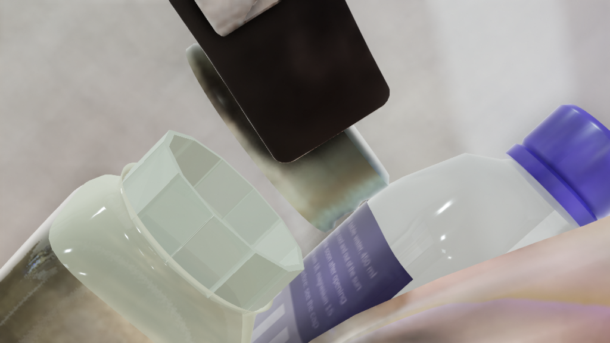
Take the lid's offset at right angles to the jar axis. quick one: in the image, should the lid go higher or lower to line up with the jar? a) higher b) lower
b

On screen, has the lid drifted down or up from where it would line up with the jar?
Up

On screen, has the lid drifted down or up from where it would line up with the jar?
Up

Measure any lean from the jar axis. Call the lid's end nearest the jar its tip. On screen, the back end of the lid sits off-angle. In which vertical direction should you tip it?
Up

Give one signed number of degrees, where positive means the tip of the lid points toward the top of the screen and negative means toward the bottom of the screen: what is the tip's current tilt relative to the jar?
8

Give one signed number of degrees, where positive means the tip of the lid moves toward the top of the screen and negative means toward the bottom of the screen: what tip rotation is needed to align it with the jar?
-8

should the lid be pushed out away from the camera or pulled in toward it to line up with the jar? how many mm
pushed out away from the camera, 2 mm
